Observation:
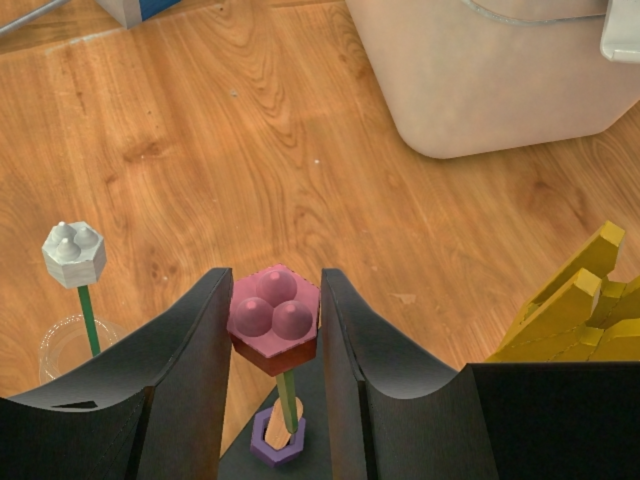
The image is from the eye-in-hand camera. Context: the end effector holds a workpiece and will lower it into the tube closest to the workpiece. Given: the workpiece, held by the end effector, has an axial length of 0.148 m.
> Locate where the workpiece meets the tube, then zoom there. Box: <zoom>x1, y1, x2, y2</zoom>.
<zoom>250, 370, 360, 480</zoom>
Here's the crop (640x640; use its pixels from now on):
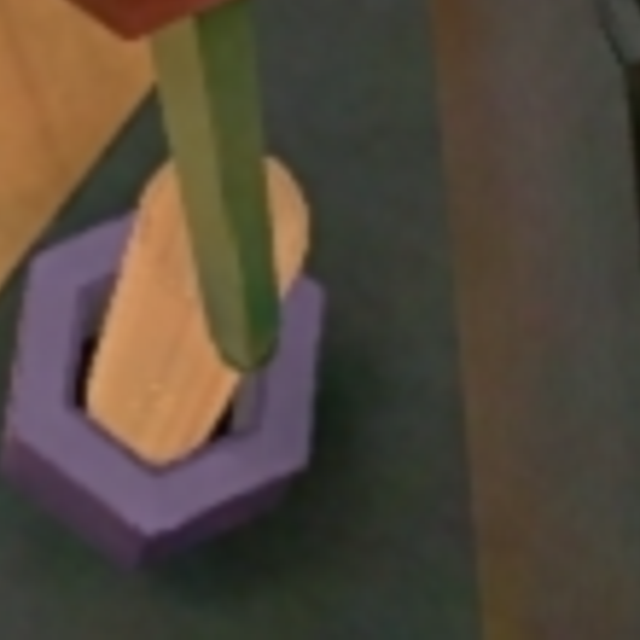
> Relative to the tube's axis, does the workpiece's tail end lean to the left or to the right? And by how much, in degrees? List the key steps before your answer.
Leading end at [248, 346]
50 mm back along its center line: [224, 192]
If it were straight, that would be at [328, 191]
The difference has a component of 103.6 px to the left
At about 16.66 px/mm, that's 103.6 / 16.66 = 6.2 mm
Its tail end leans asin(6.2 / 50) = 7° that way, so its leading end points to the right
Answer: left, 7°
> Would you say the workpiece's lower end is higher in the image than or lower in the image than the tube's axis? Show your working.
Leading end at [248, 346], tube at [223, 226]
Gap along the axis ≈ 2.1 mm
Pushed straight in, it lands at [245, 351]
Its miss has a component of 124.2 px toward the bottom of the picture
Scale that way ≈ 13.95 px/mm
Offset = 124.2 / 13.95 = 8.9 mm
Answer: lower
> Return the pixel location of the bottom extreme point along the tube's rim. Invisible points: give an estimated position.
[221, 300]
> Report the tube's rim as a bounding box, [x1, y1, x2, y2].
[151, 154, 294, 300]
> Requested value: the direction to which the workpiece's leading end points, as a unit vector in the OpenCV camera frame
[-0.01, 0.46, 0.89]
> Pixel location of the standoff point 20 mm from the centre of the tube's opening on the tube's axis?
[249, 164]
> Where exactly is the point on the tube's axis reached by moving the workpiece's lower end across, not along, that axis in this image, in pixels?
[225, 220]
